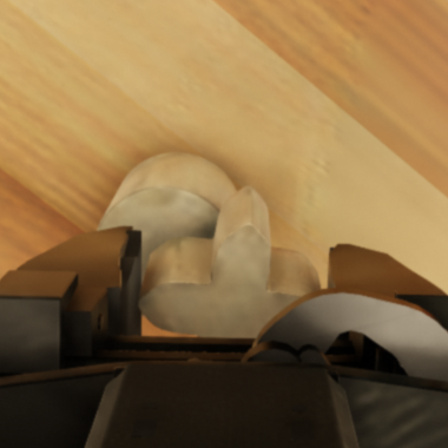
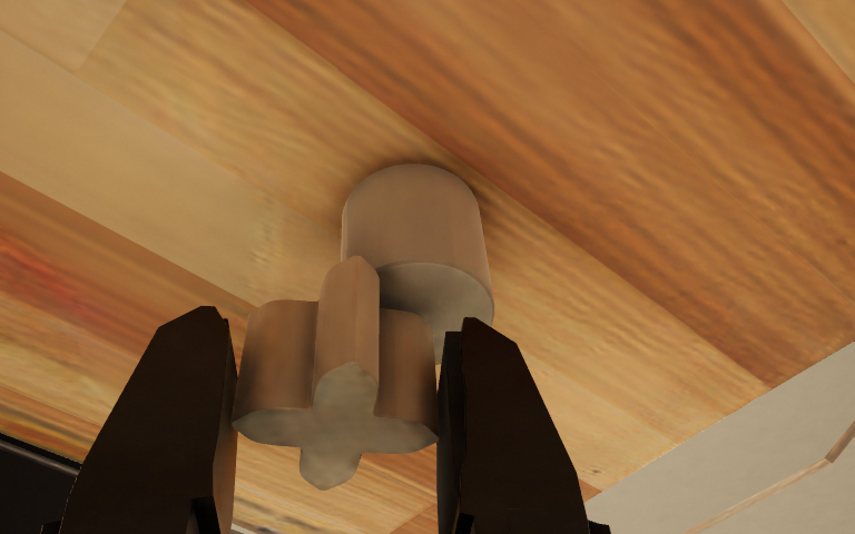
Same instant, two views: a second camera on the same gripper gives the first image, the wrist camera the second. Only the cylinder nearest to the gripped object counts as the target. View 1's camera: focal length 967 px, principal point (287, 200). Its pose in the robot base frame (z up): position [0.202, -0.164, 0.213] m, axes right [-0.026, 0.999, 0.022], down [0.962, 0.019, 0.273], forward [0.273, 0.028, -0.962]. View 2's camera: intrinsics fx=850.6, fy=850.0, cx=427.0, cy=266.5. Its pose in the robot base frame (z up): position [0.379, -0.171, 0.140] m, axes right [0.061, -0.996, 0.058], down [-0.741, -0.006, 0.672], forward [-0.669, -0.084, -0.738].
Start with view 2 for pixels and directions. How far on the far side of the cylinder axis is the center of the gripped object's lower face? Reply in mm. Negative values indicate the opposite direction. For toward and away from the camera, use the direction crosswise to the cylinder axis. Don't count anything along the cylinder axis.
-1.6
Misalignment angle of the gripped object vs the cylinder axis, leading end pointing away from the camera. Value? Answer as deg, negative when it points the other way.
1
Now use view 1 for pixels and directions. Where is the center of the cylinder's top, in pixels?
(165, 255)
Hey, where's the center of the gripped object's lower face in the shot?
(234, 265)
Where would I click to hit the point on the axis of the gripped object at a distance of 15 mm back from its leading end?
(233, 293)
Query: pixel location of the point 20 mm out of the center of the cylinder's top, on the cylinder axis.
(154, 291)
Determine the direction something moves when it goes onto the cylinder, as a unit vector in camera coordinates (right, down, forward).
[-0.02, -0.27, 0.96]
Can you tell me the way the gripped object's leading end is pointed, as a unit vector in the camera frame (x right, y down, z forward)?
[-0.04, -0.28, 0.96]
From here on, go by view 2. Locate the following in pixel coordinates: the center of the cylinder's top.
(417, 318)
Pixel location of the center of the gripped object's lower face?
(342, 323)
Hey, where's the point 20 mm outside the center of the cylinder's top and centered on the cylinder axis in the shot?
(423, 404)
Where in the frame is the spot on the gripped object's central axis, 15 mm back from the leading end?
(339, 386)
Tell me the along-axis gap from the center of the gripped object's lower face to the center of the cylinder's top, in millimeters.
2.2
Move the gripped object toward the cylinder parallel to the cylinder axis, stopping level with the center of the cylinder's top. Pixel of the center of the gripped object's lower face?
(342, 314)
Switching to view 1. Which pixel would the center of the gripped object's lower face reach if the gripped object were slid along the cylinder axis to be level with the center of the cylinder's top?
(235, 261)
